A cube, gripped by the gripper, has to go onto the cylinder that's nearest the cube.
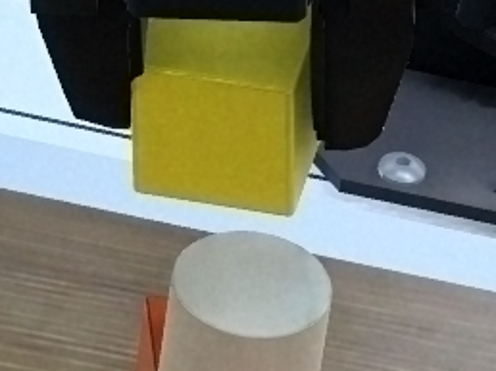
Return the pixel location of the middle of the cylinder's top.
[252, 282]
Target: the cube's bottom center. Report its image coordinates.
[232, 154]
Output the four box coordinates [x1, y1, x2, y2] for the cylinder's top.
[172, 229, 332, 336]
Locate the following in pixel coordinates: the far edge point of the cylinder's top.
[260, 230]
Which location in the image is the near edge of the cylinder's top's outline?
[245, 335]
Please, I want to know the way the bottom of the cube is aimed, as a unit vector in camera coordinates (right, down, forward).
[-0.04, 0.71, 0.70]
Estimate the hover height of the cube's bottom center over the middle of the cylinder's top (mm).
26.7 mm
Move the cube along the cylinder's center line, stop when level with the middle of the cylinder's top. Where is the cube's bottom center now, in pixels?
[215, 266]
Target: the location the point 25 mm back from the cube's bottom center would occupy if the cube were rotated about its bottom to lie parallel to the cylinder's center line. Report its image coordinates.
[248, 43]
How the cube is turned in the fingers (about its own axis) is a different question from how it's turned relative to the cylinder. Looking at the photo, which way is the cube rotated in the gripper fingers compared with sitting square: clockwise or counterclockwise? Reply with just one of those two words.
clockwise
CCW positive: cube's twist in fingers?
-11°
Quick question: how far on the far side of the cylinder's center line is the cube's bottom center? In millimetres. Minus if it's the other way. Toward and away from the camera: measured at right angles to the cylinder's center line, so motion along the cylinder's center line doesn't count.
2.6
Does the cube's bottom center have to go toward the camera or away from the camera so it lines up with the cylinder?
toward
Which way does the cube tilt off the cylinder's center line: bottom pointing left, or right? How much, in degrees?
right, 7°
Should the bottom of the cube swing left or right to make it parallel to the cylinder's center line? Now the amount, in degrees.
left, 7°
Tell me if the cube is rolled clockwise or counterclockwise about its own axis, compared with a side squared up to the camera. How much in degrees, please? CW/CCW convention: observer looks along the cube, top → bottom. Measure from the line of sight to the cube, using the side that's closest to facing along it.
clockwise, 14°
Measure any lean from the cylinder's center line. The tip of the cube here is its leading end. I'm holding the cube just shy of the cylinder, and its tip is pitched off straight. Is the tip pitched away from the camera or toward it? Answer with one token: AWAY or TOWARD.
AWAY
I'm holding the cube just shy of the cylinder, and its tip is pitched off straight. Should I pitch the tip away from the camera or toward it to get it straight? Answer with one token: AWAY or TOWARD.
TOWARD
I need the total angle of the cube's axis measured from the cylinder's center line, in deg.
7°
